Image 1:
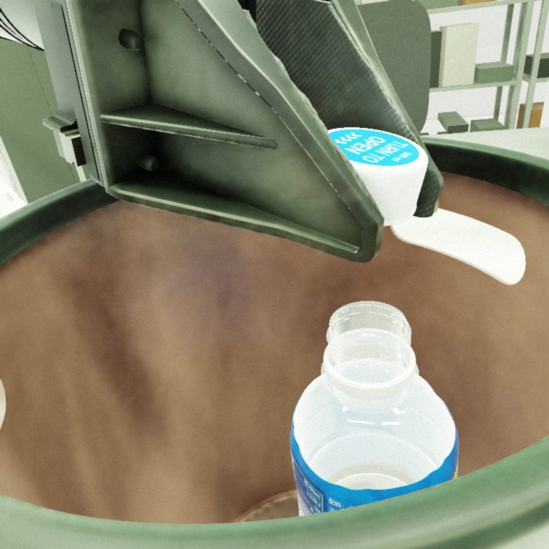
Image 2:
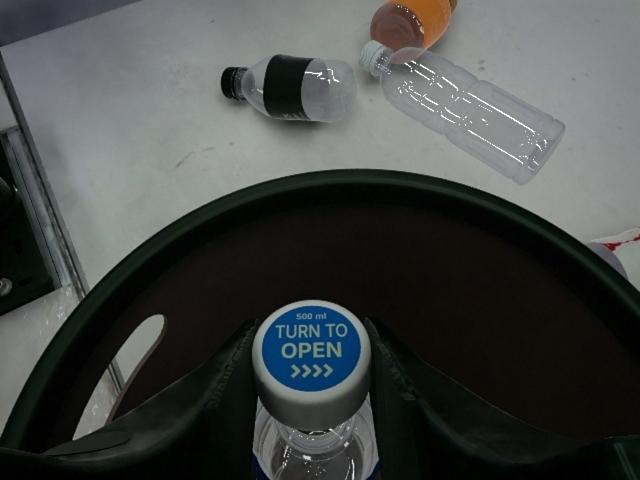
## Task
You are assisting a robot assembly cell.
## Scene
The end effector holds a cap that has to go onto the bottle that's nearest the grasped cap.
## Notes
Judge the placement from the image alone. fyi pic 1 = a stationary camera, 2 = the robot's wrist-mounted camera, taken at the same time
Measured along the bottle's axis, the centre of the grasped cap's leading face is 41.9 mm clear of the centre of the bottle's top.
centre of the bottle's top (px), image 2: (314, 402)
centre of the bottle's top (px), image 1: (367, 321)
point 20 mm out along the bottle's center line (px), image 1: (367, 267)
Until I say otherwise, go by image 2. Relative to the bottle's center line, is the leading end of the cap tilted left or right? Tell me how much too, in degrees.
right, 0.9°
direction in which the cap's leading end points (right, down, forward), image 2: [0.02, 0.69, 0.72]
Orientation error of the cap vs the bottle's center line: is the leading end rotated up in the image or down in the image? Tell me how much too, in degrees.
down, 13.5°
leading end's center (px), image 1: (359, 197)
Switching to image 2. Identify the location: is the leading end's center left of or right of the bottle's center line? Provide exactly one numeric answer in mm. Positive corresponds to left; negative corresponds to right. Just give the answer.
-0.1
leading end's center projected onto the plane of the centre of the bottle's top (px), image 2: (315, 408)
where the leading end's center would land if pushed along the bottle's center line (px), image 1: (361, 319)
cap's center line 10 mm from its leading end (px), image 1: (366, 163)
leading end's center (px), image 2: (313, 375)
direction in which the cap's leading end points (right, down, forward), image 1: [-0.07, 0.79, 0.61]
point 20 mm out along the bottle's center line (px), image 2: (314, 387)
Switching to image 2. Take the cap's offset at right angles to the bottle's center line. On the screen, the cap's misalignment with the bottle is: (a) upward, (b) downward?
(b) downward
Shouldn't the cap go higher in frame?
Yes
